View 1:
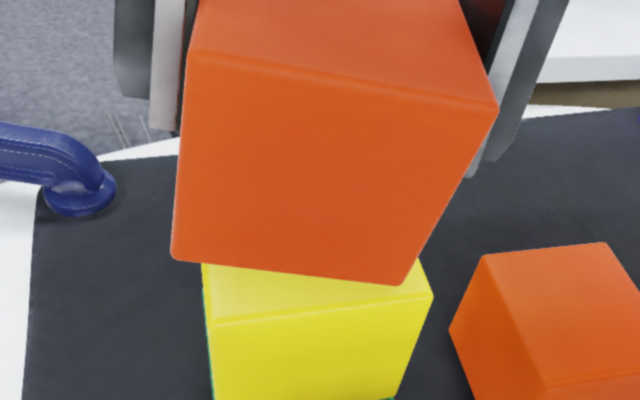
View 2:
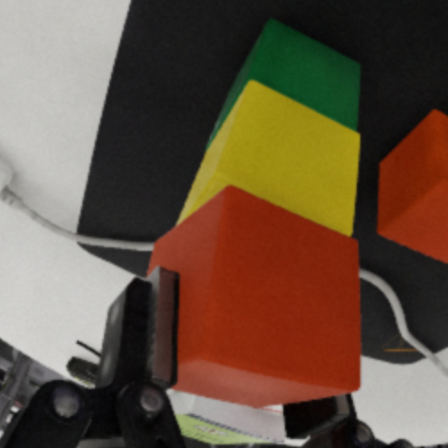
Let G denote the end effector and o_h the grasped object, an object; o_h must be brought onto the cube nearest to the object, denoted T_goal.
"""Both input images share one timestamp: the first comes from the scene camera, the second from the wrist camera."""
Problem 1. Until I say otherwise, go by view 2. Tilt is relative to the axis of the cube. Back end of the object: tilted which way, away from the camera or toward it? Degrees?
Away from the camera, 4°
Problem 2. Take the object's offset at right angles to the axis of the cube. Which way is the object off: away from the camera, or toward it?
toward
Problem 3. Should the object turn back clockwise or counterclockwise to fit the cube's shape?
counterclockwise
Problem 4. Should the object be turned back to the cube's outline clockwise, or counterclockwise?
counterclockwise
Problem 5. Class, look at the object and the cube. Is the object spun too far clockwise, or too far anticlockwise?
clockwise
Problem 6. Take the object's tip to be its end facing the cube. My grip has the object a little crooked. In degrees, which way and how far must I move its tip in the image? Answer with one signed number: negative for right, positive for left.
-8°
